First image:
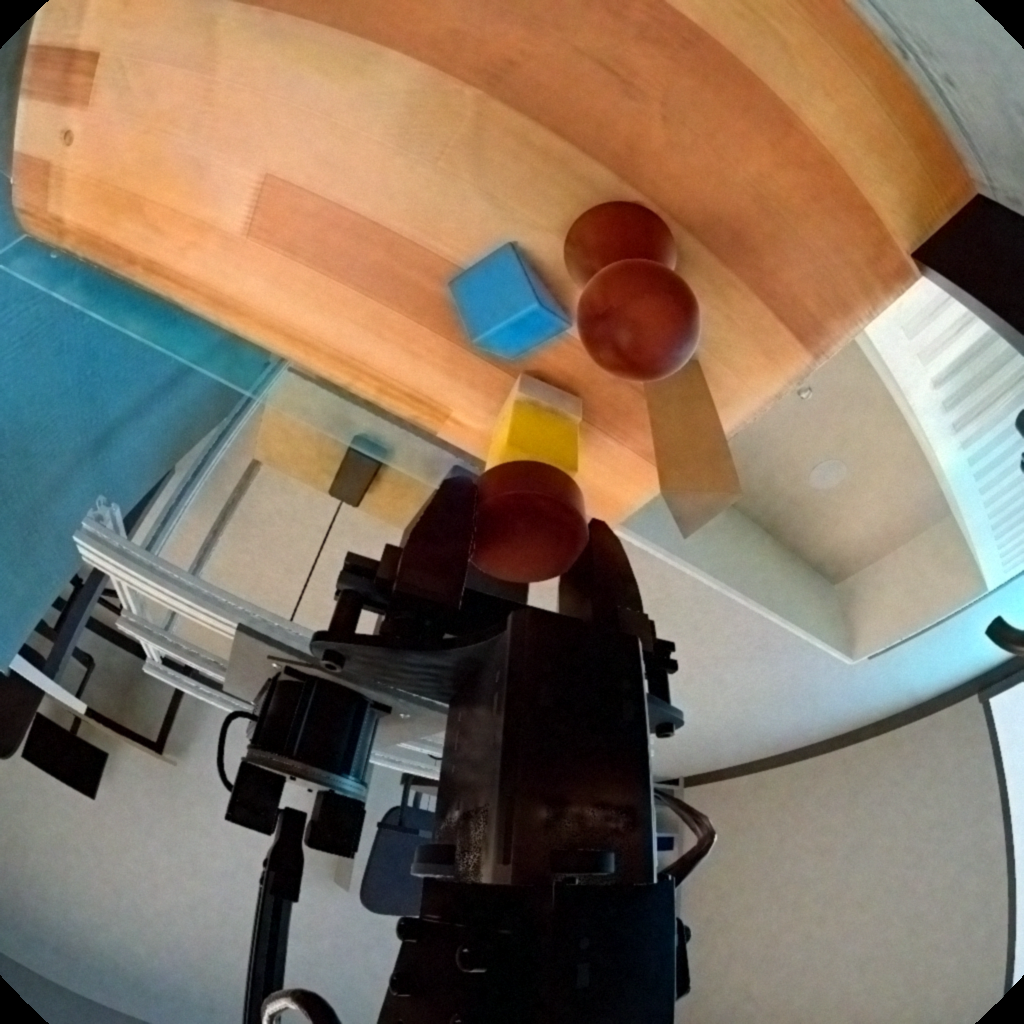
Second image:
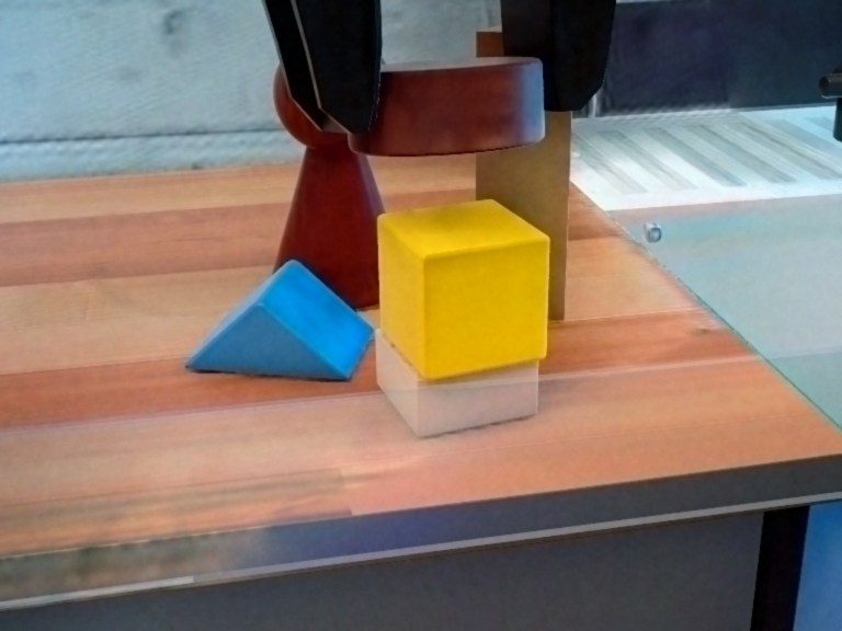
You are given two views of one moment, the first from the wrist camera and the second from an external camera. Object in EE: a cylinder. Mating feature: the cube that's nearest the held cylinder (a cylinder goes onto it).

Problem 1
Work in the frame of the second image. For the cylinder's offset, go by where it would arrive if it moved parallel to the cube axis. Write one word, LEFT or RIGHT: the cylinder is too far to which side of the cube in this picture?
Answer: LEFT
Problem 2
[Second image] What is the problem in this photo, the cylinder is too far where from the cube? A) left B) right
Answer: A
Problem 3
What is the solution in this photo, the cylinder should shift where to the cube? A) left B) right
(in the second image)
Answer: B
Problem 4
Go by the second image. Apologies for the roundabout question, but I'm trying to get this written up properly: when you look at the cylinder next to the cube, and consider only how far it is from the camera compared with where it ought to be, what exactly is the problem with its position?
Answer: It's too far from the camera
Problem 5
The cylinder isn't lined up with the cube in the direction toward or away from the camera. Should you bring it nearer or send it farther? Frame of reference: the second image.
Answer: Nearer
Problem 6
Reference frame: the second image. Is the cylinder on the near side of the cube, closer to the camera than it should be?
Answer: No
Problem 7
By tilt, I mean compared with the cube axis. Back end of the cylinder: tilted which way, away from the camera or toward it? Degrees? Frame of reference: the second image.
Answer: Away from the camera, 9°
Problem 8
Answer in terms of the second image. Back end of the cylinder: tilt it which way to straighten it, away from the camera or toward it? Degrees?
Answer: Toward the camera, 9°
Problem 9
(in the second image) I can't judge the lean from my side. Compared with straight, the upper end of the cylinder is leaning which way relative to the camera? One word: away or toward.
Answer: away
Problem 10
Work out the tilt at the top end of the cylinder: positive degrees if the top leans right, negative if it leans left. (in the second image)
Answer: -3°
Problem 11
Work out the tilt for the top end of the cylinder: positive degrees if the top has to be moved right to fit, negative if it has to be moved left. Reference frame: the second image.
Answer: +3°
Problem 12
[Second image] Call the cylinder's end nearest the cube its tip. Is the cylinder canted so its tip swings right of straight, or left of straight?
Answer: Right
